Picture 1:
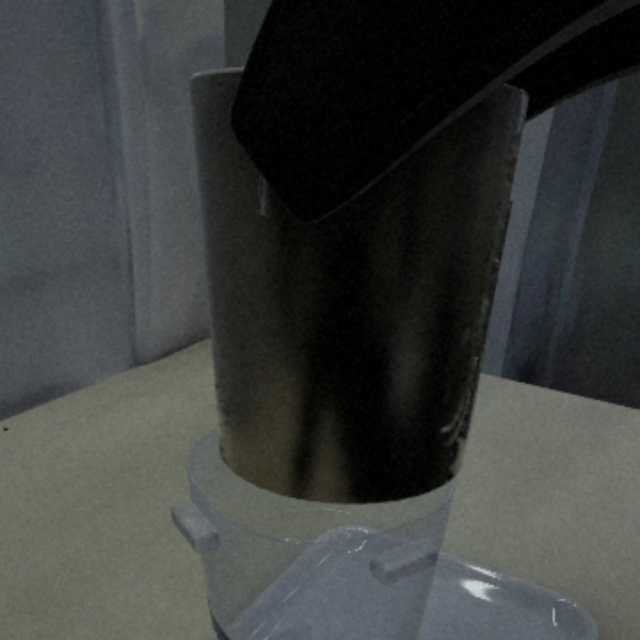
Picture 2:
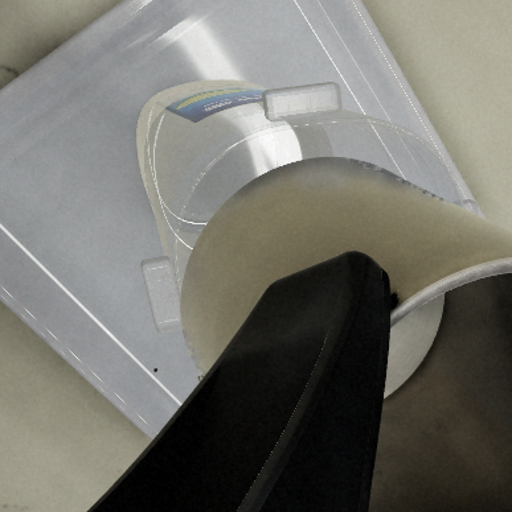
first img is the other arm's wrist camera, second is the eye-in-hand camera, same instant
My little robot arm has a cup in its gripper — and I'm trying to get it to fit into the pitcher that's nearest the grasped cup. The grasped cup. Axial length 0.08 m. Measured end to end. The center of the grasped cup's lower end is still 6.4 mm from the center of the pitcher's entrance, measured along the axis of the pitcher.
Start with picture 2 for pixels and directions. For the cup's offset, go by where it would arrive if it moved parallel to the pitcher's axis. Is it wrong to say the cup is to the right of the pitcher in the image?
Yes
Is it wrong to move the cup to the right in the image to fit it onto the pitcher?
No
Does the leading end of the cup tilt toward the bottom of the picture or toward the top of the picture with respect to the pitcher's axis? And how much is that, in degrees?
Up, 1°
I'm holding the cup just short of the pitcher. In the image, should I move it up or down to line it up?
up
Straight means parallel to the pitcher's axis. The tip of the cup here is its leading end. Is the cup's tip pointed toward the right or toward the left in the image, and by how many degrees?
Toward the left, 4°
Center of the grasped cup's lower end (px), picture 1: (342, 447)
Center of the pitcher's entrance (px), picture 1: (320, 462)
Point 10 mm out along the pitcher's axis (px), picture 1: (321, 431)
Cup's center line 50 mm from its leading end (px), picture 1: (351, 252)
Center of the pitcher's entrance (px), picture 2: (335, 272)
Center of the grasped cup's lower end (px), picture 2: (323, 298)
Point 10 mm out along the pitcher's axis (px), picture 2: (347, 284)
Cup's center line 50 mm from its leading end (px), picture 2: (412, 383)
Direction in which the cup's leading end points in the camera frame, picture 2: [-0.44, -0.40, 0.80]
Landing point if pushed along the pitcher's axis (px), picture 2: (316, 290)
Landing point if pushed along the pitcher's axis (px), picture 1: (340, 467)
